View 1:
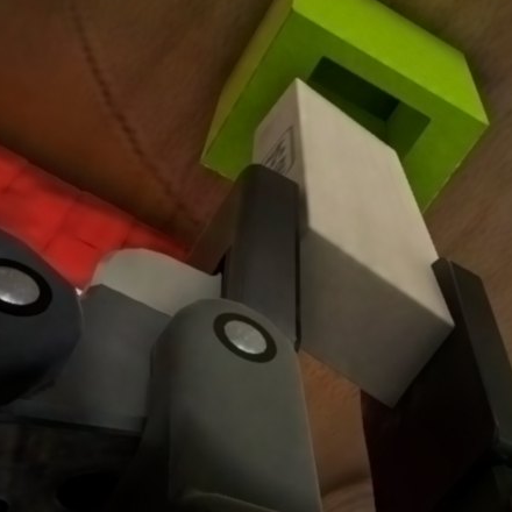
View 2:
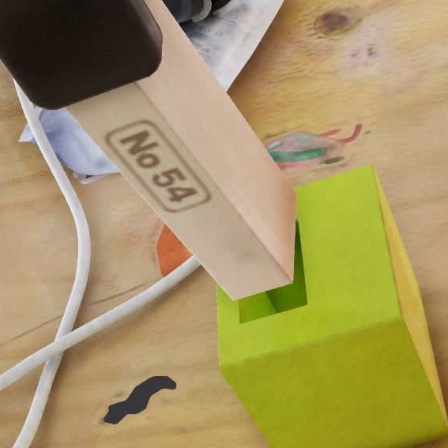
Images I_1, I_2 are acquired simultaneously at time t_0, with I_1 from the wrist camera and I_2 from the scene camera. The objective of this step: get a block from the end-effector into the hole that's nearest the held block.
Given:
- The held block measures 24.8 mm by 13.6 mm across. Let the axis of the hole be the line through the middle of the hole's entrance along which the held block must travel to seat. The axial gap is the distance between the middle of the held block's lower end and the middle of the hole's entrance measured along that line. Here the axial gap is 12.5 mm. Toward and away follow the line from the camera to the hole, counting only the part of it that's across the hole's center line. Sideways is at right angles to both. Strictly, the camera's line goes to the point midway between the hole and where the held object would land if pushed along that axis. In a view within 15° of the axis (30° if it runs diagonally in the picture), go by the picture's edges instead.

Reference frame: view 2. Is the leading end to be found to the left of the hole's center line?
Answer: no

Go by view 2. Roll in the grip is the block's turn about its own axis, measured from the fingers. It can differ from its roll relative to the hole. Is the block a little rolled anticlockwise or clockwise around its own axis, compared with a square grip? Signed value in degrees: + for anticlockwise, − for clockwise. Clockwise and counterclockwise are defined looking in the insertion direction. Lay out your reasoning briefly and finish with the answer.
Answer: Across its leading end, its midline runs from (237, 255) to (295, 236)
Square in the fingers, that would run from (237, 258) to (295, 233)
So it's rolled about 7° clockwise
Answer: -7

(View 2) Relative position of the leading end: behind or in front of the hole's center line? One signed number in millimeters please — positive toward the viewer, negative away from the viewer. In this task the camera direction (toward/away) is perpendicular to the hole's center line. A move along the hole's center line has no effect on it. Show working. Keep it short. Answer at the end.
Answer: View 2: leading end at (266, 245), hole at (269, 269)
View 1: leading end at (325, 141), hole at (358, 117)
Let g be the gap along the axis, d the offset away from view 2's camera, and s the offset to the right in view 2
s ≈ 1.6 mm
In view 2 it looks 4.6 mm out along the axis: 0.72 g + 0.69 d = 4.6
In view 1 it looks -6.6 mm across the axis (right is positive): 0.95 d - 0.31 s = -6.6
Solving: g = 12.5 mm, d = -6.4 mm
Answer: 6.4

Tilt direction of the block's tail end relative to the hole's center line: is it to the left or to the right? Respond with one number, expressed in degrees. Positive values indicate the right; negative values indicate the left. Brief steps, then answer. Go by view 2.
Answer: Leading end at (266, 245)
30 mm back along its center line: (189, 147)
If it were straight, that would be at (209, 138)
The difference has a component of 22.2 px to the left
At about 5.46 px/mm, that's 22.2 / 5.46 = 4.1 mm
Its tail end leans asin(4.1 / 30) = 8° that way, so its leading end points to the right
Answer: -8

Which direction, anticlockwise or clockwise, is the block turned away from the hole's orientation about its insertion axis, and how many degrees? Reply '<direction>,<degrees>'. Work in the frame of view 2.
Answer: clockwise,7

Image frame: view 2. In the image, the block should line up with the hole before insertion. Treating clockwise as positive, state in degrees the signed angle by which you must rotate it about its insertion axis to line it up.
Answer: -7°
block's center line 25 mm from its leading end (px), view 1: (333, 185)
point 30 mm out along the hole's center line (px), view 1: (362, 182)
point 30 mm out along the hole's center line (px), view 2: (217, 172)
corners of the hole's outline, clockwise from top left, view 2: (235, 237), (298, 218), (307, 304), (239, 324)
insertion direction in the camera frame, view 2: [0.30, 0.62, 0.72]
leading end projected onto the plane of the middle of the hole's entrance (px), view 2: (286, 284)
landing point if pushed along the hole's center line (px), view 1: (326, 117)
